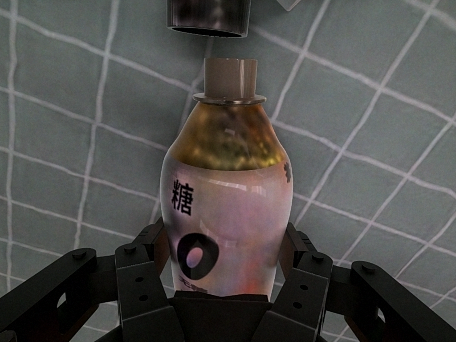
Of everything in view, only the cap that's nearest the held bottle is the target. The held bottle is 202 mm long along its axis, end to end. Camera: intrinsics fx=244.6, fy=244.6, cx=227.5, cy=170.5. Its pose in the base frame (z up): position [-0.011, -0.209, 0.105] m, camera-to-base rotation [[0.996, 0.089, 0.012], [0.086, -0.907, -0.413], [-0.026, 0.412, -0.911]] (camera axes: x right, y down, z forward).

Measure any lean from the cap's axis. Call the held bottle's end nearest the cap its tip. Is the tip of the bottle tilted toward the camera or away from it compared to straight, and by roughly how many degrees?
Away from the camera, 1.6°

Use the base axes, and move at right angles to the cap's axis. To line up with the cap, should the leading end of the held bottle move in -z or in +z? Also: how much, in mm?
Can't tell exactly from this view: probably between 10.0 mm -z and 2.0 mm +z. I'd look again from closer, or from another side.

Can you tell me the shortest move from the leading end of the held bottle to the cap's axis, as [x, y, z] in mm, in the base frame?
[-10.2, 0.0, 0.2]

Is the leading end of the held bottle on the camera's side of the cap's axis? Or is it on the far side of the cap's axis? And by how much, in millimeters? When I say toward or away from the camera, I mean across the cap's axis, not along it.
Unclear from this view: somewhere between 11.0 mm to the camera's side and 5.0 mm to the far side. A closer look or another angle would help.

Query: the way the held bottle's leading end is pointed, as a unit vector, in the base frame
[-0.06, 1.00, -0.02]

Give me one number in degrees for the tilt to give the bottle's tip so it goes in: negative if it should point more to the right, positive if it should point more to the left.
-3.3°
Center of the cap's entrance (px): (207,32)
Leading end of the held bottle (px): (230,59)
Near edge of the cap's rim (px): (205,28)
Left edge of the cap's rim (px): (171,29)
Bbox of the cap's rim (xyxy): [171, 27, 241, 36]
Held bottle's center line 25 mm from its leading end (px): (229,119)
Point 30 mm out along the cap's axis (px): (204,108)
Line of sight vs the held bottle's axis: 88.5°
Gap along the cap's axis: 8.7 mm
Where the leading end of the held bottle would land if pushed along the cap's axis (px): (232,35)
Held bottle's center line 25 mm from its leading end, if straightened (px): (225,119)
